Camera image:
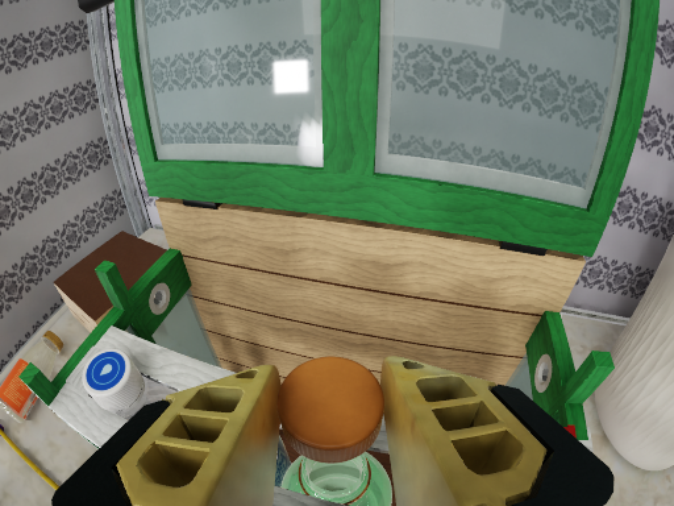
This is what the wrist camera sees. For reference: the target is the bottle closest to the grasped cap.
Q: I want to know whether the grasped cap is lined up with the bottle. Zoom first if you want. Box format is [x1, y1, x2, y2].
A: [220, 316, 410, 506]
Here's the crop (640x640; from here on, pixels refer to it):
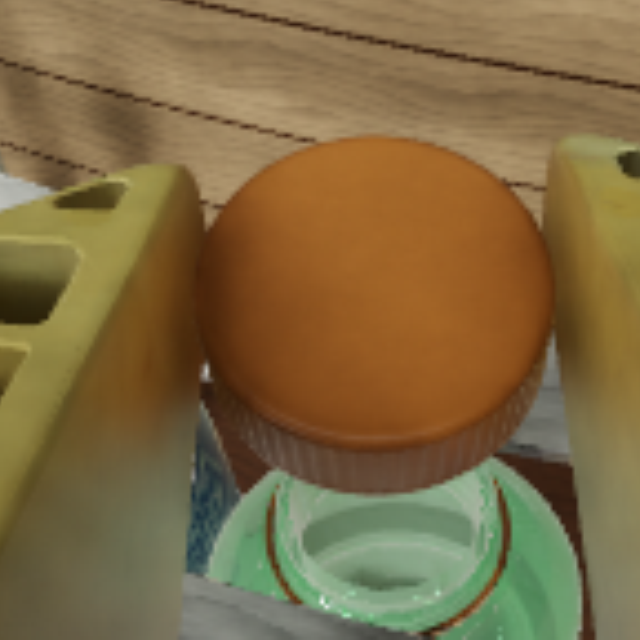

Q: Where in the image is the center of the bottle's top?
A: [385, 501]

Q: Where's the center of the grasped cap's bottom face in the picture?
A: [376, 339]

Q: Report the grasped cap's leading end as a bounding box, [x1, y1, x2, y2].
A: [207, 199, 545, 496]

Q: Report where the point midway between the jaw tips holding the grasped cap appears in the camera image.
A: [372, 200]

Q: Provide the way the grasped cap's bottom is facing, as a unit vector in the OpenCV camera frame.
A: [0.00, 0.79, 0.62]

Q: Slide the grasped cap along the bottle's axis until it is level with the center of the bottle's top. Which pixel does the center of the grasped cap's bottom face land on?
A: [381, 465]

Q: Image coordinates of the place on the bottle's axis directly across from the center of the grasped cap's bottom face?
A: [382, 386]

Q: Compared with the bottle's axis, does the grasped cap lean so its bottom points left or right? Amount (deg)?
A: 0°

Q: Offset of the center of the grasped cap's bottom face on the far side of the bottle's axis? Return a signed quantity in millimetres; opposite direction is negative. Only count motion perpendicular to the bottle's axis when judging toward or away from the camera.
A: 5

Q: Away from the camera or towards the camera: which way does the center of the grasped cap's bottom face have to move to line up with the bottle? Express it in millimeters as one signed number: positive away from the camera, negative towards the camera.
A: -5
